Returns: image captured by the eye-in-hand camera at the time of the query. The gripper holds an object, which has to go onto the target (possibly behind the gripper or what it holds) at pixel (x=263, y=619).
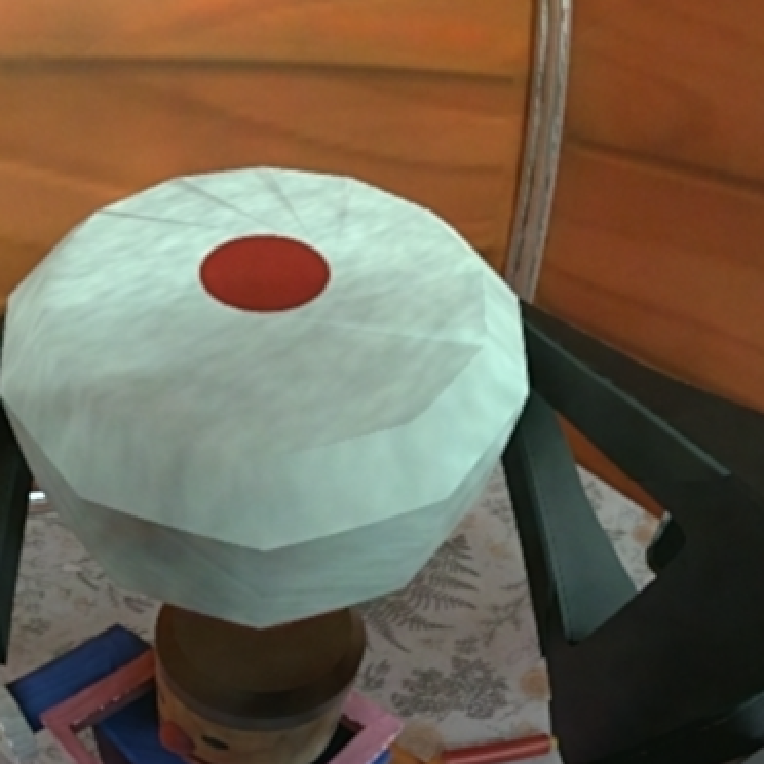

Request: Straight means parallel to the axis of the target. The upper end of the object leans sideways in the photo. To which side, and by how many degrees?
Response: Left, 1.9°
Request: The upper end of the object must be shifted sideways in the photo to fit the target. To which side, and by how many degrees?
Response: Right, 1.9°
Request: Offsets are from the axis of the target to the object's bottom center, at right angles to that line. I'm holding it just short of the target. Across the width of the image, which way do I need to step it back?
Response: To the right.
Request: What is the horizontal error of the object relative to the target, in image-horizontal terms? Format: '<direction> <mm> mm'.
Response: left 3.8 mm
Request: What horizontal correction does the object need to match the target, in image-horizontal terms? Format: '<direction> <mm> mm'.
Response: right 3.8 mm
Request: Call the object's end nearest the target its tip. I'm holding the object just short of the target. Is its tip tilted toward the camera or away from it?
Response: Away from the camera.
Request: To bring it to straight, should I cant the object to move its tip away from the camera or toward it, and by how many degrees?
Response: Tip toward the camera, 15.5°
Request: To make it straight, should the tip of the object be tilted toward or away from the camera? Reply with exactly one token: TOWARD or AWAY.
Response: TOWARD
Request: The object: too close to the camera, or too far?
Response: Too far
